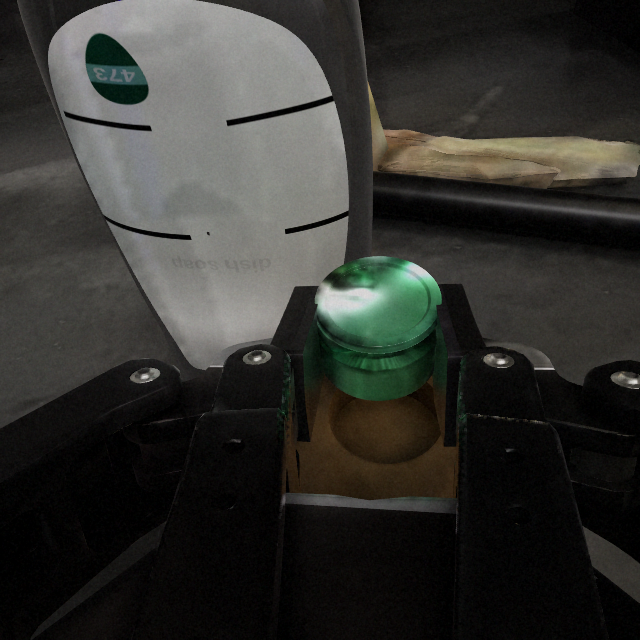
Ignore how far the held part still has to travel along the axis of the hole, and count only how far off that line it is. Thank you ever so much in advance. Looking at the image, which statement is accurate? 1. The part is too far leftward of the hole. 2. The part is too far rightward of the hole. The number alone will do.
1
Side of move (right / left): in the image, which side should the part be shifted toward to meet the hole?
Right
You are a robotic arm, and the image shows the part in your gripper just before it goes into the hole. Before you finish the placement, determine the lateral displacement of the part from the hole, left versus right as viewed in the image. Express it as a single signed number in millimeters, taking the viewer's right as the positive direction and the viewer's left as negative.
-1.8 mm
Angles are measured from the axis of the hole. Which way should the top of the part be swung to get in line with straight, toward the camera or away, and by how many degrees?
Away from the camera, 3°
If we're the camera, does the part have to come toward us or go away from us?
toward us
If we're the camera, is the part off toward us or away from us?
away from us
